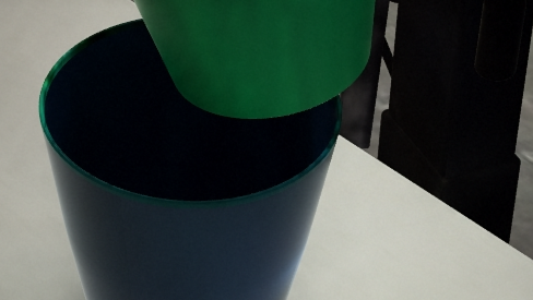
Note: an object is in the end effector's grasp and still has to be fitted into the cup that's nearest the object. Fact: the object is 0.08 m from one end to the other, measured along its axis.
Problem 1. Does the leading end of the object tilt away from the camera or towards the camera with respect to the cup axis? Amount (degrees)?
1 degree towards
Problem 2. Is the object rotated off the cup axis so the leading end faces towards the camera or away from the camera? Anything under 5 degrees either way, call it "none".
none
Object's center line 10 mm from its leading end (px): (265, 25)
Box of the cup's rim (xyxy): [43, 16, 337, 200]
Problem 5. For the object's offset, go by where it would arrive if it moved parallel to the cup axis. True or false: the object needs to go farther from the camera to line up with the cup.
False
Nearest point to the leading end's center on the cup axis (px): (192, 58)
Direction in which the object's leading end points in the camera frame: [0.15, 0.75, 0.64]
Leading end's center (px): (270, 56)
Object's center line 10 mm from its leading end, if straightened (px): (272, 25)
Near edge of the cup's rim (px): (184, 200)
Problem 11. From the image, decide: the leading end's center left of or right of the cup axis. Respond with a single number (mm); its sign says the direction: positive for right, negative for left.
20
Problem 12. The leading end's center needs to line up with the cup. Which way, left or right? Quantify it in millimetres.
20 mm left
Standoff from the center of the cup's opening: 15 mm
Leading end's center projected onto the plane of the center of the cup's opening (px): (268, 102)
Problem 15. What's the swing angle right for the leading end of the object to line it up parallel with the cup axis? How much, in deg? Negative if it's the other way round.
-11
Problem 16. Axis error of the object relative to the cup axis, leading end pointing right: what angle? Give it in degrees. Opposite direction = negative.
11
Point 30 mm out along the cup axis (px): (193, 11)
